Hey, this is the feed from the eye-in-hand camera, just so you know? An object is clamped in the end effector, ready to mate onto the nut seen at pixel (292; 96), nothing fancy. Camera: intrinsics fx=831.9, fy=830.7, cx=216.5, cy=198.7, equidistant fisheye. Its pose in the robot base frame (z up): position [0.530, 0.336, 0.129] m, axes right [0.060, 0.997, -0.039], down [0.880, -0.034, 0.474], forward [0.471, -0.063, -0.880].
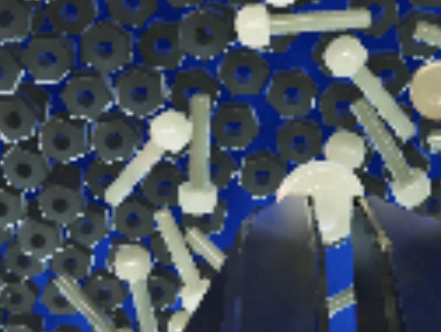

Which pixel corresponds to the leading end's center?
(320, 199)

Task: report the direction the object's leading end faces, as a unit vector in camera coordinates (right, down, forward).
[0.05, -0.46, 0.89]

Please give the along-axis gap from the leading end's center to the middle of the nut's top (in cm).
2.63 cm

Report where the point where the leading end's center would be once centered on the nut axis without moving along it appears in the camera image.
(300, 168)

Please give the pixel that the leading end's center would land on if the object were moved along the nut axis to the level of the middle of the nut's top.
(309, 123)

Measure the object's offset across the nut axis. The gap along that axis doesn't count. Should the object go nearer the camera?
Yes

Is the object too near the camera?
No

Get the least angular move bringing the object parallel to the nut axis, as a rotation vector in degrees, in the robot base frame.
[0, 1, 0]

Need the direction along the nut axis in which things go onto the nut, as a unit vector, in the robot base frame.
[0.00, 0.00, -1.00]

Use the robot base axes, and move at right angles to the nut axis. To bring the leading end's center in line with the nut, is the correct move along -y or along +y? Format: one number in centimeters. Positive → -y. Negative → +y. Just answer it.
0.26
